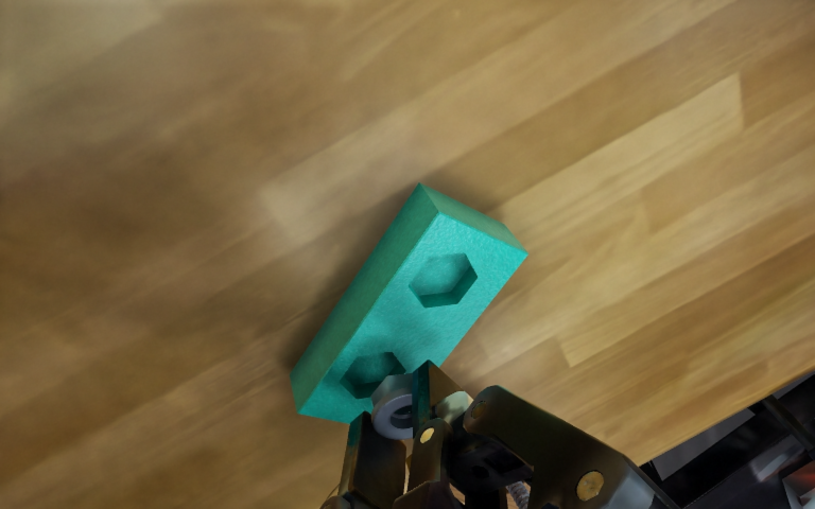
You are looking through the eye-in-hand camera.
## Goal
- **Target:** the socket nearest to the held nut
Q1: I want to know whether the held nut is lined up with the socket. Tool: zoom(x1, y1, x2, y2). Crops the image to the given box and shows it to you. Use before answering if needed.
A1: zoom(330, 280, 500, 450)
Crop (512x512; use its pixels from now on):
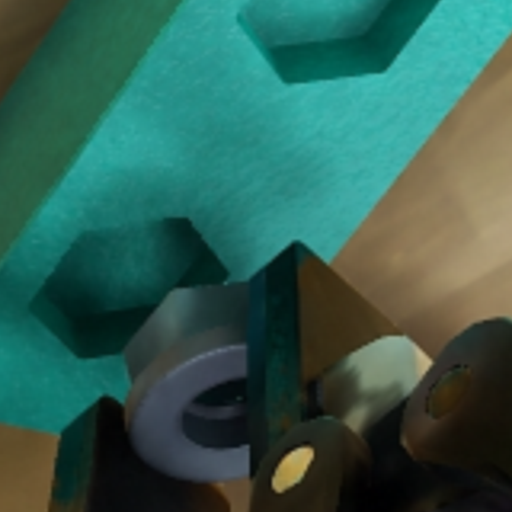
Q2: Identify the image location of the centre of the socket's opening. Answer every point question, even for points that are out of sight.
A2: (130, 290)
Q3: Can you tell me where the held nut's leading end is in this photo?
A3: (210, 336)
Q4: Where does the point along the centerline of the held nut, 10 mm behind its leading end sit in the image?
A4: (229, 403)
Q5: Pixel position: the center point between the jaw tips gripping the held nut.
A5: (238, 383)
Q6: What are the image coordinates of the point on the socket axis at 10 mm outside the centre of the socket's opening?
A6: (152, 351)
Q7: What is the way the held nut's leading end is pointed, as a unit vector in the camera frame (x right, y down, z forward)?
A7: [-0.22, -0.58, 0.79]
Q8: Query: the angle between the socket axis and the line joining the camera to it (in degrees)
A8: 48 deg
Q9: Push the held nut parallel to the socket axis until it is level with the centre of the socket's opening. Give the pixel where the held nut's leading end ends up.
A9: (192, 290)
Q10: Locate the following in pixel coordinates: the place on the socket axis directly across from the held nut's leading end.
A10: (147, 337)
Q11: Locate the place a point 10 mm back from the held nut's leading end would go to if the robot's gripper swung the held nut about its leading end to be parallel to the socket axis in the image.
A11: (235, 400)
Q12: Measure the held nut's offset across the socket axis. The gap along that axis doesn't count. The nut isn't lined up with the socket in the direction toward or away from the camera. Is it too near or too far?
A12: Too far
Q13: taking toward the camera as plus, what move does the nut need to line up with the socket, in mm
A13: +4.0 mm
